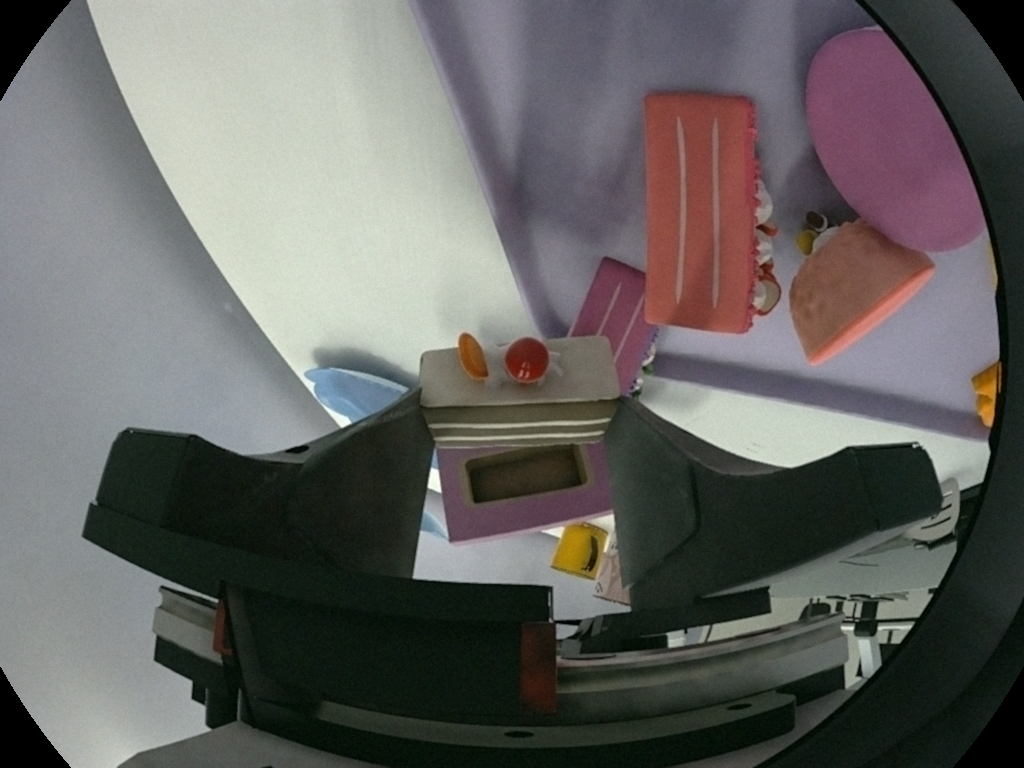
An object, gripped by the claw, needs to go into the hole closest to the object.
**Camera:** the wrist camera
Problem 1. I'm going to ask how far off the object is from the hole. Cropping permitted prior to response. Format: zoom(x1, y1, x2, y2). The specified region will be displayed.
zoom(380, 280, 660, 560)
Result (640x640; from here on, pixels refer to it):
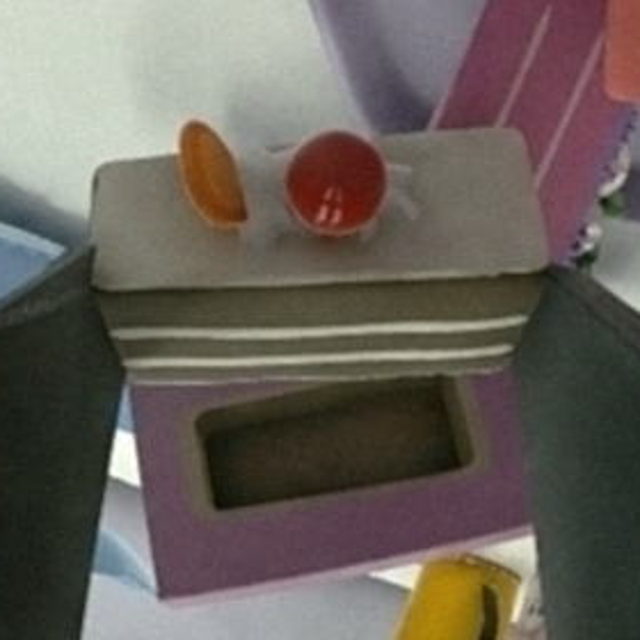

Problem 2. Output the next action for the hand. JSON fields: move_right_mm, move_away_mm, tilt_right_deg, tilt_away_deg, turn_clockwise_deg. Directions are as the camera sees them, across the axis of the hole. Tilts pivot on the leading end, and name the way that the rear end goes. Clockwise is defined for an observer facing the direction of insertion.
{"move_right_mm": 4.9, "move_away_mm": -1.8, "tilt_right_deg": -1, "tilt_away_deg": -3, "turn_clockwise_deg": -8}

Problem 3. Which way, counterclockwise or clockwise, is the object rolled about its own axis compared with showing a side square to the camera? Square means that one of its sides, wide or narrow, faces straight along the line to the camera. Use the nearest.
Counterclockwise
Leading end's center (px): [311, 315]
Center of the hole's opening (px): [333, 438]
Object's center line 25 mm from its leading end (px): [314, 242]
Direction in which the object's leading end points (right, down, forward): [-0.01, 0.51, 0.86]
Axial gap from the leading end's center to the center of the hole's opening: 75.4 mm
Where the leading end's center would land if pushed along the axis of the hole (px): [314, 431]
